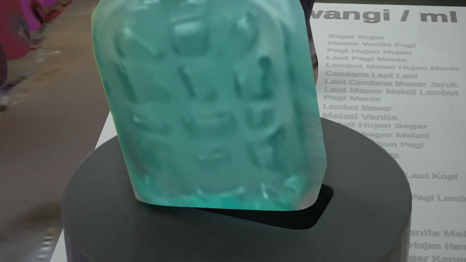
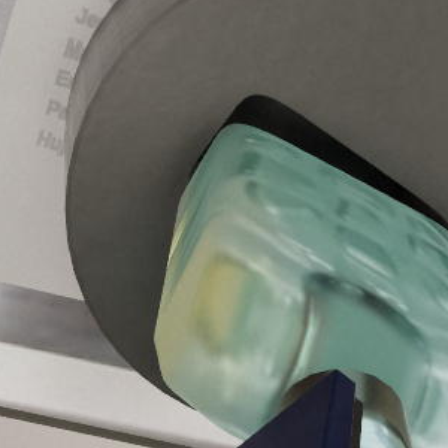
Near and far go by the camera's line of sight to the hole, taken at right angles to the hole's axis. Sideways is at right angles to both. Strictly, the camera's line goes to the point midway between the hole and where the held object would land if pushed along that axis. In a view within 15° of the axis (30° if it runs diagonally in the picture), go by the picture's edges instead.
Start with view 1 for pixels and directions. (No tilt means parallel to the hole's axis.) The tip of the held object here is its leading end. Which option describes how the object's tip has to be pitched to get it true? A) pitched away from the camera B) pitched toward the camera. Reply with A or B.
B

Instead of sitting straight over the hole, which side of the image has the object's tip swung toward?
Right

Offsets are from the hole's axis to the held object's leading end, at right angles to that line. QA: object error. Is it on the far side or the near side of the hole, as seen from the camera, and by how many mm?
Near side, 2 mm

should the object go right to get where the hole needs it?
yes

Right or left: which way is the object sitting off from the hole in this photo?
left

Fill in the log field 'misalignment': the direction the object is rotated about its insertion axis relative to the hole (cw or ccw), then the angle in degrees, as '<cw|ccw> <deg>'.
ccw 8
